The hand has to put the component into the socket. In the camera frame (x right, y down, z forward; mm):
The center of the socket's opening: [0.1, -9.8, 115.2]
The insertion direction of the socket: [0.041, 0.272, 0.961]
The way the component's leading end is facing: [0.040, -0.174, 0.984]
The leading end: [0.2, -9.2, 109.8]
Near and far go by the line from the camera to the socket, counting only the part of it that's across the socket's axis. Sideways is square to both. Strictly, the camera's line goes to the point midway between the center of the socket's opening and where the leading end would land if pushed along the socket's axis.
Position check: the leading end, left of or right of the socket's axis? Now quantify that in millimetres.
0.1 mm right

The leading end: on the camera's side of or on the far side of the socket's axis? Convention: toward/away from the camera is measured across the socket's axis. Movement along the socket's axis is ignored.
Camera's side

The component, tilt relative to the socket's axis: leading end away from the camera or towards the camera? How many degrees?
26° away

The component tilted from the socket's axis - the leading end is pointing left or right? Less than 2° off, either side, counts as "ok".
Right
